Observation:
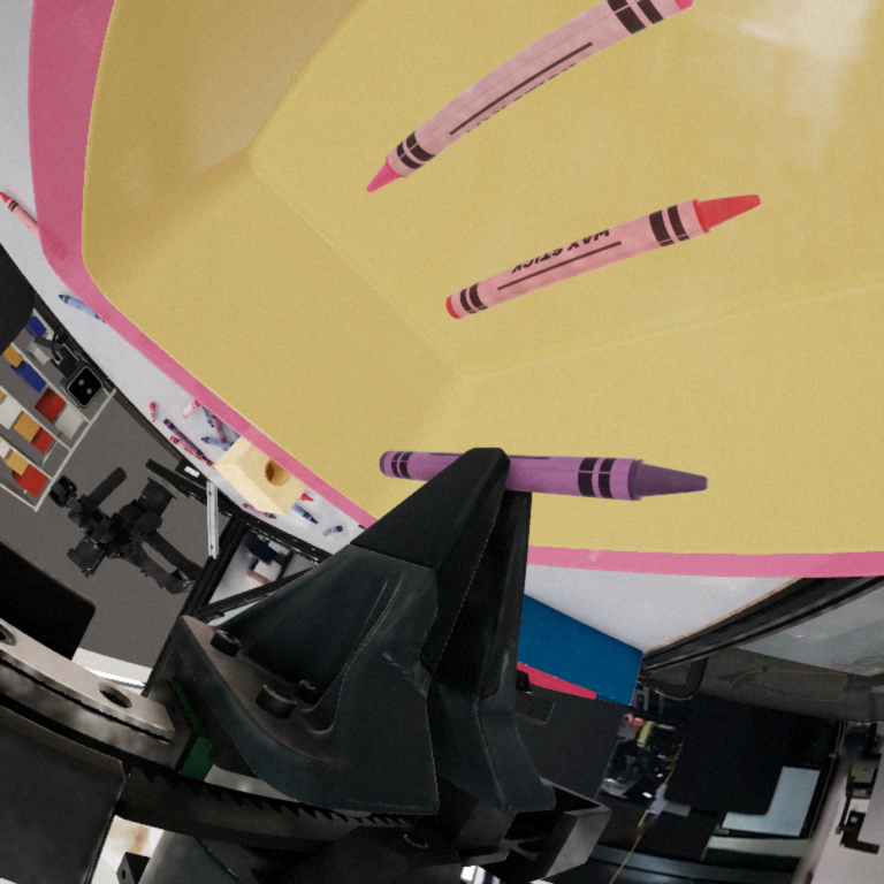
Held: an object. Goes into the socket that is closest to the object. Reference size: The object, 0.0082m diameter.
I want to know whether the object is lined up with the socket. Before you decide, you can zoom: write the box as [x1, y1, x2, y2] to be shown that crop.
[210, 360, 460, 610]
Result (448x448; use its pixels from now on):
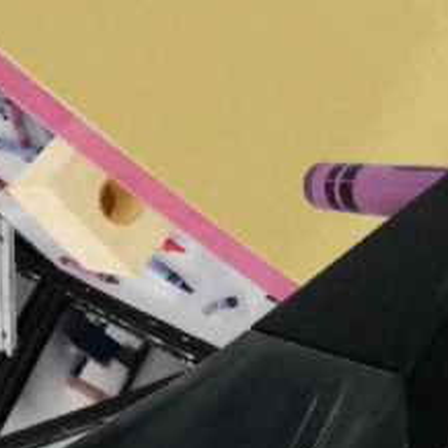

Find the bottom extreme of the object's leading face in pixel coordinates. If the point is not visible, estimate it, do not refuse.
x=320, y=209

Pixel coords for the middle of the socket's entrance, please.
x=123, y=199

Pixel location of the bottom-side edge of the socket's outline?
x=124, y=225

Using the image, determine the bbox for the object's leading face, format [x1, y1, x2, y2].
[301, 162, 339, 208]

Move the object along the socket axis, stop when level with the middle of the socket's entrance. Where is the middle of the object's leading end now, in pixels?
x=130, y=197

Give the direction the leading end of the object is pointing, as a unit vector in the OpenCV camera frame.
[-0.68, -0.01, 0.73]

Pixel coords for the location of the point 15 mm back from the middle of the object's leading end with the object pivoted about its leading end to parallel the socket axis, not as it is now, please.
x=376, y=182

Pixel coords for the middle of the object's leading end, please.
x=320, y=185

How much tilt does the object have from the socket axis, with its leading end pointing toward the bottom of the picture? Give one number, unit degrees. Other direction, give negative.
-5

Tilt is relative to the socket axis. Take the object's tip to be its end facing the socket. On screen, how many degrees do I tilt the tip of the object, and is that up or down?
5°, down

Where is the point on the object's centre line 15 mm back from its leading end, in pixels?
x=376, y=189

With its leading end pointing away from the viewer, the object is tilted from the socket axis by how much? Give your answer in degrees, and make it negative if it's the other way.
0

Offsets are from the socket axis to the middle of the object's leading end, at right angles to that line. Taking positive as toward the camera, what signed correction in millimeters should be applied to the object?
+2.1 mm
